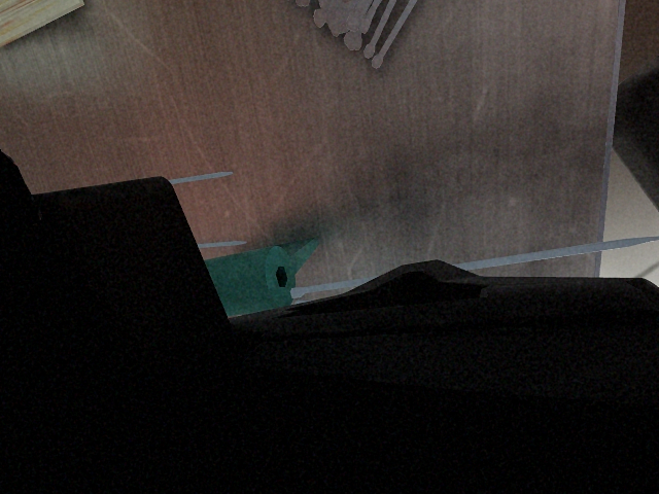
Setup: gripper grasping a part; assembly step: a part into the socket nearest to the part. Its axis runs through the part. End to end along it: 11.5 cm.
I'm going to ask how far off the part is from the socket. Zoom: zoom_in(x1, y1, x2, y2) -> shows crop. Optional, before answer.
zoom_in(220, 220, 350, 350)
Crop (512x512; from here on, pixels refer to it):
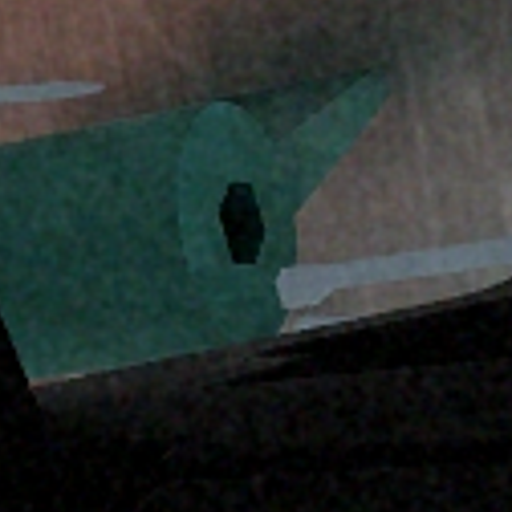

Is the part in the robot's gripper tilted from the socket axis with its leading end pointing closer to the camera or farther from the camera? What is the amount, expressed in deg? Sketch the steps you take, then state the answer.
If it were straight, the part would be seen about 64° from end-on
It's seen about 58° from end-on
Its back end leans 64 - 58 = 6° closer to the camera, so its leading end points farther from the camera
Final answer: farther, 6 deg

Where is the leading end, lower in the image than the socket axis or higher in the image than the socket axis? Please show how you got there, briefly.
Leading end at (278, 289), socket at (242, 223)
Gap along the axis ≈ 3.2 mm
Pushed straight in, it lands at (251, 293)
Its miss has a component of 71.0 px down in the image
Scale that way ≈ 9.52 px/mm
Offset = 71.0 / 9.52 = 7.5 mm
Final answer: lower

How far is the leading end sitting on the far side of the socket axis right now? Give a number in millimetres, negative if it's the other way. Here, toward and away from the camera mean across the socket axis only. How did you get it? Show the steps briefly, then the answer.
Leading end at (278, 289), socket at (242, 223)
Gap along the axis ≈ 3.2 mm
Pushed straight in, it lands at (251, 293)
Its miss has a component of 1.7 px closer to the camera
Scale that way ≈ 4.37 px/mm
Offset = 1.7 / 4.37 = 0.4 mm
Final answer: -0.4

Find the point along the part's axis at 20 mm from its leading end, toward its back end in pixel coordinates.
(451, 264)

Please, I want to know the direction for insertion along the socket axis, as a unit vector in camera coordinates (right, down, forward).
[-0.94, 0.18, 0.30]

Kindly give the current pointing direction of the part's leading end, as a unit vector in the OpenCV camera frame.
[-0.90, 0.18, 0.40]

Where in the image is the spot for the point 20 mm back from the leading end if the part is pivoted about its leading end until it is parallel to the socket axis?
(459, 262)

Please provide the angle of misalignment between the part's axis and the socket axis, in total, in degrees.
6 deg
